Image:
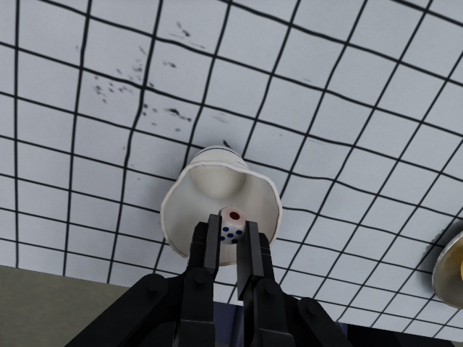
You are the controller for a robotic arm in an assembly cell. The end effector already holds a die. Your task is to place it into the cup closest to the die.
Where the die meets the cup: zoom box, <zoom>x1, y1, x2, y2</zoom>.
<zoom>90, 77, 360, 347</zoom>
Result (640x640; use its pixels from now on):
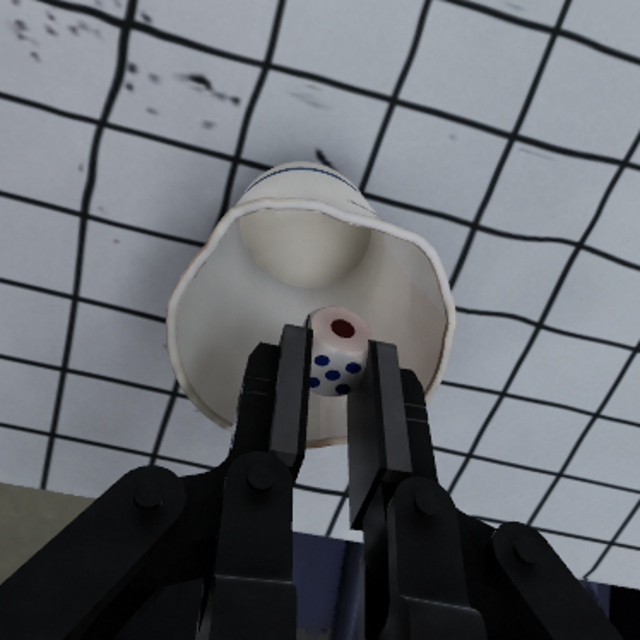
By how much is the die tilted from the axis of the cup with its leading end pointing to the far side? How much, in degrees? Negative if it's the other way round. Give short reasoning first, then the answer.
If it were straight, the die would be seen about 33° from end-on
It's seen about 43° from end-on
Its rear end leans 43 - 33 = 10° to the far side, so its leading end points to the near side
So: -10
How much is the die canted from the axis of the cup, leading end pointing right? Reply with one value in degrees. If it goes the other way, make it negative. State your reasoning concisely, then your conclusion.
Leading end at (333, 328)
10 mm back along its center line: (332, 357)
If it were straight, that would be at (335, 351)
The difference has a component of 2.3 px left
At about 4.08 px/mm, that's 2.3 / 4.08 = 0.6 mm
Its rear end leans asin(0.6 / 10) = 3° that way, so its leading end points right
So: 3
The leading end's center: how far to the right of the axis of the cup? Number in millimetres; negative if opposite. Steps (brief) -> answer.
Leading end at (333, 328), cup at (317, 335)
Gap along the axis ≈ 2.5 mm
Pushed straight in, it lands at (332, 323)
Its miss has a component of 16.0 px right
Scale that way ≈ 3.79 px/mm
Offset = 16.0 / 3.79 = 4.2 mm
So: 4.2
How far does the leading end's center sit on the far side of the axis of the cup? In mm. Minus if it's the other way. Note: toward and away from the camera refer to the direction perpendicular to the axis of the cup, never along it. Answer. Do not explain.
-3.6
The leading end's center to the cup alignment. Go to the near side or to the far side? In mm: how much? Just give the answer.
far side, 3.6 mm
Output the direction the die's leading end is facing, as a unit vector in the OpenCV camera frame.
[0.01, -0.56, 0.83]
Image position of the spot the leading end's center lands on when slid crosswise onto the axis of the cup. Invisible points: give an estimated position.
(317, 341)
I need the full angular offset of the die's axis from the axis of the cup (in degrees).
11°
